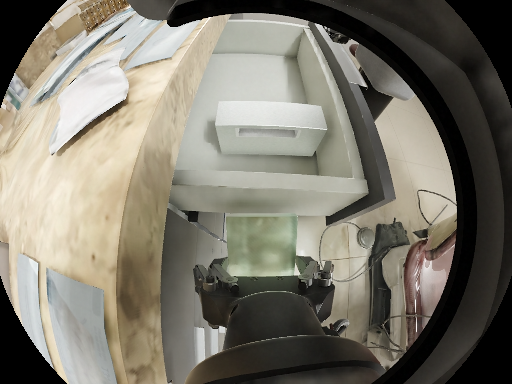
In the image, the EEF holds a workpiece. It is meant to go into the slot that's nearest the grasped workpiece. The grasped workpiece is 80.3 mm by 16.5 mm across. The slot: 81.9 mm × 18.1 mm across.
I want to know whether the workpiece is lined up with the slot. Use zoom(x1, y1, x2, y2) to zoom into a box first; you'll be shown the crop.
zoom(190, 110, 430, 350)
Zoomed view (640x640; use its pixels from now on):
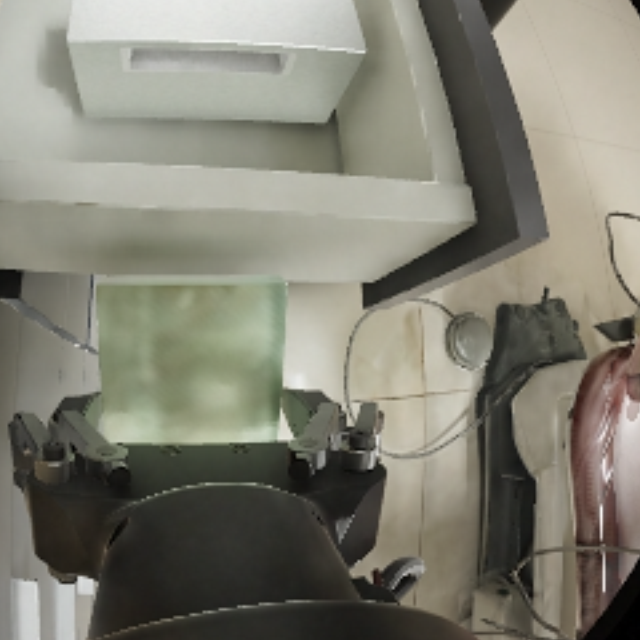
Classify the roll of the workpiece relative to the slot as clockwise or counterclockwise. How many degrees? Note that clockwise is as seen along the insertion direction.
Counterclockwise, 3.4°
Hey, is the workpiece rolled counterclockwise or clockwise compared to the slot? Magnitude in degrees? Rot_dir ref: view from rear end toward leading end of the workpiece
Counterclockwise, 3.4°
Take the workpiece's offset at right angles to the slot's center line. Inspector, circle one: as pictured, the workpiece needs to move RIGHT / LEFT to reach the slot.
Right
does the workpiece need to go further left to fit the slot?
no
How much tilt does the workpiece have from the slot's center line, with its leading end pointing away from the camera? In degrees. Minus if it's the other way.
-25.7
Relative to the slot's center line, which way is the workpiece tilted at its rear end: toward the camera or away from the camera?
Away
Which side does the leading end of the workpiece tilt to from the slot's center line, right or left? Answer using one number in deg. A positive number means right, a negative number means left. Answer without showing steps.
1.5
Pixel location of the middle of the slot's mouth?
[208, 60]
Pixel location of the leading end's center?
[191, 279]
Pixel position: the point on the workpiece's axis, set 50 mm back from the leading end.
[191, 386]
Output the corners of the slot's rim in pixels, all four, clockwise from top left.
[128, 48], [289, 53], [282, 74], [130, 69]
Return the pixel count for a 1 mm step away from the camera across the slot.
1.2
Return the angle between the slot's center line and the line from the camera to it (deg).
52.3°
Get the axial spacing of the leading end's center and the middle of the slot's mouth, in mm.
114.0 mm
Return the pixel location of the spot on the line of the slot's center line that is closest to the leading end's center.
[217, 279]
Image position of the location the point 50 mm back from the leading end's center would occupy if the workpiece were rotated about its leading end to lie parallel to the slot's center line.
[193, 398]
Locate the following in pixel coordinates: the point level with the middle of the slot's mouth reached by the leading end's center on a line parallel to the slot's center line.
[187, 61]
